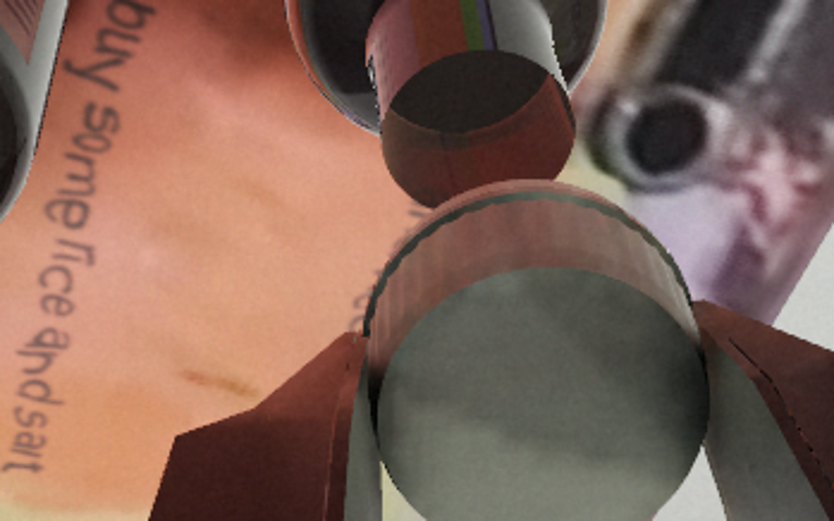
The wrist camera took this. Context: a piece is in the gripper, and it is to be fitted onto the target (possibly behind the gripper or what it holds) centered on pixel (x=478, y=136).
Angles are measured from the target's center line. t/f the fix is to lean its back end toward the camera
false
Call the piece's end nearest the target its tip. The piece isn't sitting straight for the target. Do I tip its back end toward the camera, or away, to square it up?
Away
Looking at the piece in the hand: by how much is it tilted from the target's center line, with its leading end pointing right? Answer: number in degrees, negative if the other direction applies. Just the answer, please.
1
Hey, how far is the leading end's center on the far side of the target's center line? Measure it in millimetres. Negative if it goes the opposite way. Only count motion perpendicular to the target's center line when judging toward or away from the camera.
0.5
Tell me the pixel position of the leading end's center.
x=524, y=319
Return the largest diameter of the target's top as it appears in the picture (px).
197
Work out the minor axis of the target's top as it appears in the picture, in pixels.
165
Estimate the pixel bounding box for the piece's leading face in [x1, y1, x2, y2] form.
[372, 176, 675, 450]
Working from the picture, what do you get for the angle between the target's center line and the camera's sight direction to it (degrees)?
33
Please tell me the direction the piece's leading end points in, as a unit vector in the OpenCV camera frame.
[-0.06, -0.40, 0.92]
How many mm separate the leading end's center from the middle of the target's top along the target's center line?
31.9 mm
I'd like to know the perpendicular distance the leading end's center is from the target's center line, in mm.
0.7
